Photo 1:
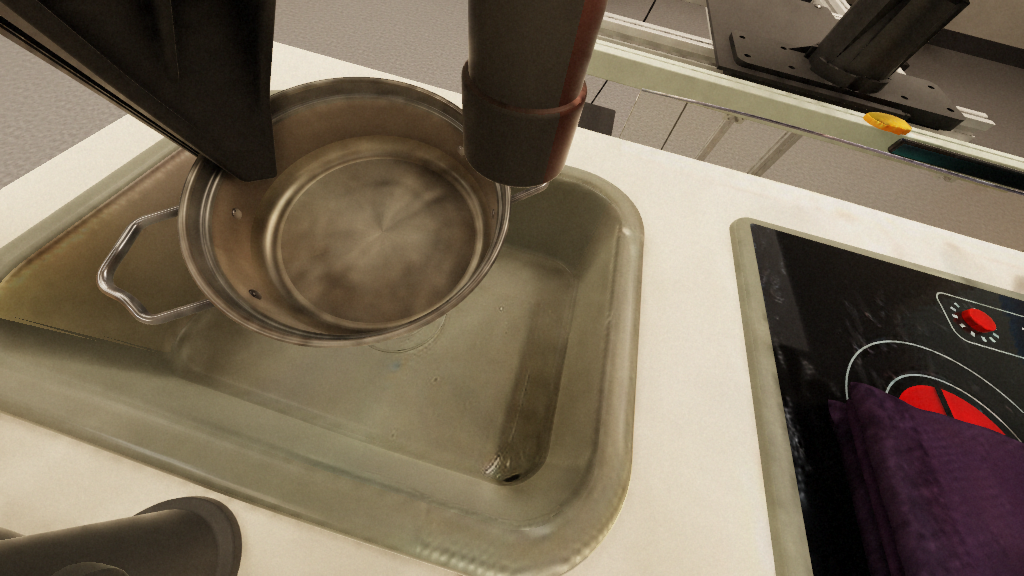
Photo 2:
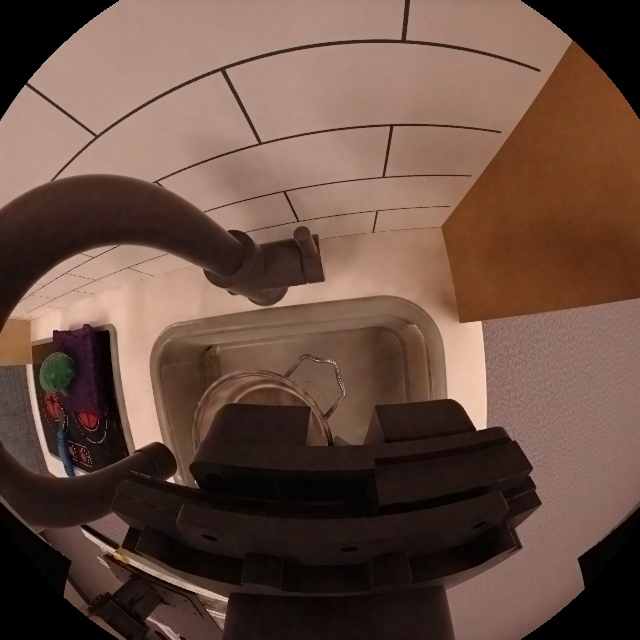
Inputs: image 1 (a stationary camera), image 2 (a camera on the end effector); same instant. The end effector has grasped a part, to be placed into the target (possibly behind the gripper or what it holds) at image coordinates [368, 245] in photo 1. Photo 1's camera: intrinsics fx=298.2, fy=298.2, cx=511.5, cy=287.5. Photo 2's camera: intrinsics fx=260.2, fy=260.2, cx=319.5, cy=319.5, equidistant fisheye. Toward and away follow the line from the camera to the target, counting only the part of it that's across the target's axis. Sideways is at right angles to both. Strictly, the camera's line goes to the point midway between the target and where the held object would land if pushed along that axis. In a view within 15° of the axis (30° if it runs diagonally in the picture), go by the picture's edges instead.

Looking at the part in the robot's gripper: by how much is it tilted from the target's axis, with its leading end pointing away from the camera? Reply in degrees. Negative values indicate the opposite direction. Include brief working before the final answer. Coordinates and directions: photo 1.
If it were straight, the part would be seen about 41° from end-on
It's seen about 32° from end-on
Its tail end leans 41 - 32 = 9° nearer to the camera, so its leading end points further from the camera
Answer: 9
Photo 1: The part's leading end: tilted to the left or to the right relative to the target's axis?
right
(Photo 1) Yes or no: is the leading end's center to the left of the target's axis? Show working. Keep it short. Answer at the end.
Leading end at (383, 233), target at (368, 245)
Gap along the axis ≈ 7.1 mm
Pushed straight in, it lands at (387, 244)
Its miss has a component of 18.5 px to the right
Scale that way ≈ 2.44 px/mm
Offset = 18.5 / 2.44 = 7.6 mm
Answer: no
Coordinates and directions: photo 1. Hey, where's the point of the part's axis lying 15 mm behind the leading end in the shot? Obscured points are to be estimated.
(372, 214)
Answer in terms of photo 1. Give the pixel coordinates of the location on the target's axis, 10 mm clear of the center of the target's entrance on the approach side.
(360, 230)
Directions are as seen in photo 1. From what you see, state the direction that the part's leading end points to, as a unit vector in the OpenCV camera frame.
[-0.14, 0.32, 0.94]
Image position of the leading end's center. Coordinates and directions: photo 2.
(271, 439)
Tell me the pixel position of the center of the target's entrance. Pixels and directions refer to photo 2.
(282, 431)
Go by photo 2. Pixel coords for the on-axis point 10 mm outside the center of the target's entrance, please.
(279, 436)
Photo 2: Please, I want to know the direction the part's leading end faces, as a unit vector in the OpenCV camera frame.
[0.20, 0.21, 0.96]
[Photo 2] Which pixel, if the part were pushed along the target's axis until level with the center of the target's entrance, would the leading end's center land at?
(274, 435)
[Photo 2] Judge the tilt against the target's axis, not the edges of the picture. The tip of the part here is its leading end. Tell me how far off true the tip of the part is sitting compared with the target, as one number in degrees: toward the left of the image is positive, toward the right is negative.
-5°
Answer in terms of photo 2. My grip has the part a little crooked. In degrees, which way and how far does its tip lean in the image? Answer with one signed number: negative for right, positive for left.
-5°
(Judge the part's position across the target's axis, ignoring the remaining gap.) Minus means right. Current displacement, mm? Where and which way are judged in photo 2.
6.7 mm
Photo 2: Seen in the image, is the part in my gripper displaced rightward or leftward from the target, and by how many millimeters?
Leftward, 6.7 mm
